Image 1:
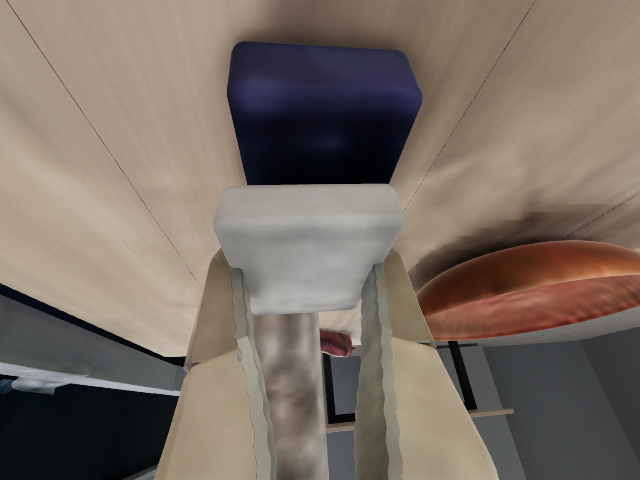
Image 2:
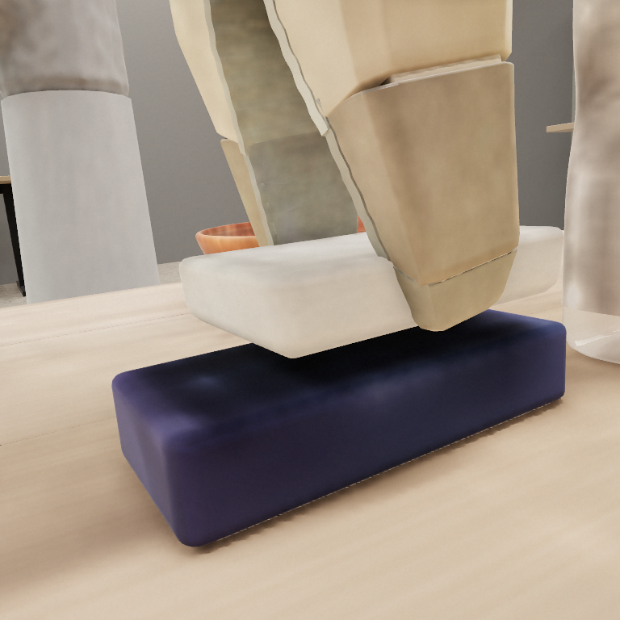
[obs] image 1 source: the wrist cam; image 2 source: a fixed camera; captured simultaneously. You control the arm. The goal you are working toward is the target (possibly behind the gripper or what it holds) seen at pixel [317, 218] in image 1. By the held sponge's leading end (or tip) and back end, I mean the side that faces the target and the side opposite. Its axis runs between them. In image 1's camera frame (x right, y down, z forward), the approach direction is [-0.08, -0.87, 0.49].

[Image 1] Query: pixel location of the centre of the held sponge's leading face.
(307, 244)

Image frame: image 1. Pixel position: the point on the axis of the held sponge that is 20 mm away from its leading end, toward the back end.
(310, 282)

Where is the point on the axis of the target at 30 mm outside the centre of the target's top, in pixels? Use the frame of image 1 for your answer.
(322, 275)

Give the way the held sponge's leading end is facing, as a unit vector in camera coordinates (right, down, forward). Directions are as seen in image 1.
[-0.08, -0.86, 0.50]

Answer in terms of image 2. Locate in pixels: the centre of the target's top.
(351, 346)

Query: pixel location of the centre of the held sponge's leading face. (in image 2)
(373, 309)

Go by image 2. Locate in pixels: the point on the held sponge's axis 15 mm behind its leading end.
(370, 259)

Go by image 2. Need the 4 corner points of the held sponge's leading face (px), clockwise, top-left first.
(197, 323), (421, 277), (551, 294), (291, 364)

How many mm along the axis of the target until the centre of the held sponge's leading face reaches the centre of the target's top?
11.3 mm

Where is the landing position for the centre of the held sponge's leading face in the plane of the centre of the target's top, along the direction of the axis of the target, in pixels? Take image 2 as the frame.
(375, 345)

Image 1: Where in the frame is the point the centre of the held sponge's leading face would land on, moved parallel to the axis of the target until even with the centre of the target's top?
(306, 224)

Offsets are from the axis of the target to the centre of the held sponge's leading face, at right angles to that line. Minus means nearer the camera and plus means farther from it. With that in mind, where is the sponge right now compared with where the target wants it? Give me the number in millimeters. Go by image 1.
+4.7 mm

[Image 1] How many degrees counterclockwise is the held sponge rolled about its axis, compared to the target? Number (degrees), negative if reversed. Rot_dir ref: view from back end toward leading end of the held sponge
-0.3
